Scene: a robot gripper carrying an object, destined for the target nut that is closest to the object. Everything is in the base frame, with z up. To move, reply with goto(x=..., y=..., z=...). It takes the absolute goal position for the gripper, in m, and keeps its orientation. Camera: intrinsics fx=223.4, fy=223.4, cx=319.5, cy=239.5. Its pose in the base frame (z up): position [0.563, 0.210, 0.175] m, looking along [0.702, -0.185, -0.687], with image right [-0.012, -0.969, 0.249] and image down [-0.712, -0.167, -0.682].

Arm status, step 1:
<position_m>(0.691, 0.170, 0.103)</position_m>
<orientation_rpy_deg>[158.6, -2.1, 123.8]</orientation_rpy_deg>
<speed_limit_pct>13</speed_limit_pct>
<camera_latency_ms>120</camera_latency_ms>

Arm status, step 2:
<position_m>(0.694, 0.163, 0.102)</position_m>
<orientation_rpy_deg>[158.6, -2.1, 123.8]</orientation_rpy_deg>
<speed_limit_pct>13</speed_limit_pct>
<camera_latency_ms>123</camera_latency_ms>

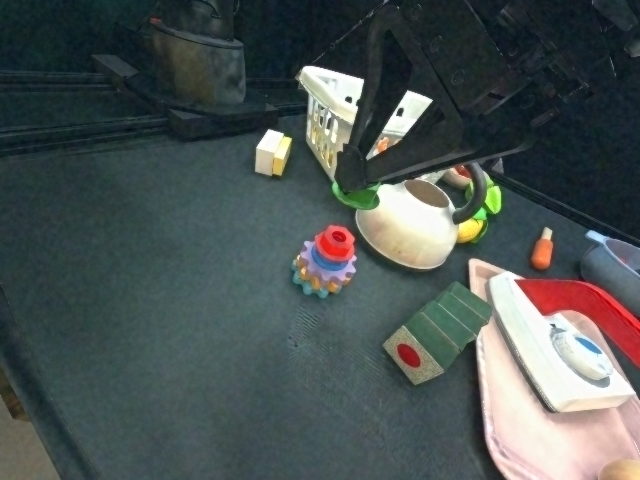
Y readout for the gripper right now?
0.163 m
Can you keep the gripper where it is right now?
goto(x=0.694, y=0.163, z=0.102)
